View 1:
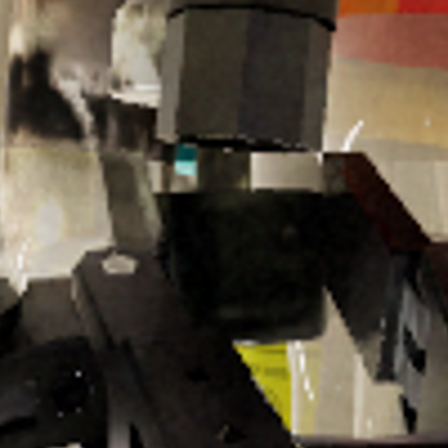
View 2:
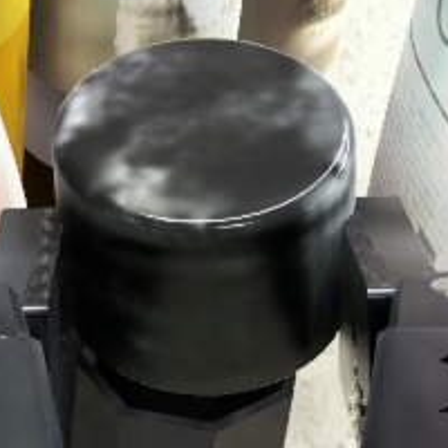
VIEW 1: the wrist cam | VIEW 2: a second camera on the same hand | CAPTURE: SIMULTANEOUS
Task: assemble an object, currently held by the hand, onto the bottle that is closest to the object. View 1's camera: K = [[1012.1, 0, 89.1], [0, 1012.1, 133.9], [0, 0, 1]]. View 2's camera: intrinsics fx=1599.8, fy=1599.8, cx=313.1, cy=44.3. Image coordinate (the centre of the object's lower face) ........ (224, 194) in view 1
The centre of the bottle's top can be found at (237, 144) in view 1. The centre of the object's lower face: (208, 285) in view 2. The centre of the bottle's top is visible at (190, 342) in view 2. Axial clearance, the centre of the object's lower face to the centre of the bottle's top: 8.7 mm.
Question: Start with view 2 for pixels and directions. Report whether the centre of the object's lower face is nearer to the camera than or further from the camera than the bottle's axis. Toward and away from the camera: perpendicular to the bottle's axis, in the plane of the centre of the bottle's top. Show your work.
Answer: View 2: leading end at (208, 285), bottle at (190, 342)
View 1: leading end at (224, 194), bottle at (237, 144)
Let g be the gap along the axis, d the offset away from view 2's camera, and s the offset to the right in view 2
s ≈ 1.4 mm
In view 2 it looks 6.7 mm out along the axis: 0.71 g + 0.7 d = 6.7
In view 1 it looks 8.7 mm out along the axis: 1.0 g + 0.08 d - 0.02 s = 8.7
Solving: g = 8.7 mm, d = 0.8 mm
Final answer: Further

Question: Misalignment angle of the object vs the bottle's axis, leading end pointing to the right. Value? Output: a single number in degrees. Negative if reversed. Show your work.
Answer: Leading end at (208, 285)
20 mm back along its center line: (203, 155)
If it were straight, that would be at (226, 151)
The difference has a component of 21.4 px to the left
At about 9.13 px/mm, that's 21.4 / 9.13 = 2.3 mm
Its back end leans asin(2.3 / 20) = 7° that way, so its leading end points to the right
Final answer: +7

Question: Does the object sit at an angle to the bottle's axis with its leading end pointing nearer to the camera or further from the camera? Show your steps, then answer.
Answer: If it were straight, the object would be seen about 47° from end-on
It's seen about 45° from end-on
Its back end leans 47 - 45 = 2° nearer to the camera, so its leading end points further from the camera
Final answer: Further

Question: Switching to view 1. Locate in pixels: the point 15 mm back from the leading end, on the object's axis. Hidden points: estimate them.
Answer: (227, 282)

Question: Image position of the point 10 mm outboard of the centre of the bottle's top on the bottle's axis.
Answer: (232, 202)

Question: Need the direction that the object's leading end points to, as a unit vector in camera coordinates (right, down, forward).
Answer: [-0.02, -0.99, 0.11]

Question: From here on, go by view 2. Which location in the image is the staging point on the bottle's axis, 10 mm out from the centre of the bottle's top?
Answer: (197, 280)

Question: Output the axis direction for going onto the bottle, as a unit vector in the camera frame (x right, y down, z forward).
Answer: [-0.13, 0.82, 0.55]

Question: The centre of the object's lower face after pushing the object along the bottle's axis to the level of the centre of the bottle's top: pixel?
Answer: (201, 339)

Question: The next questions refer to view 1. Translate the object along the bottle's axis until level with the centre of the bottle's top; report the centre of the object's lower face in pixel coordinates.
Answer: (228, 144)
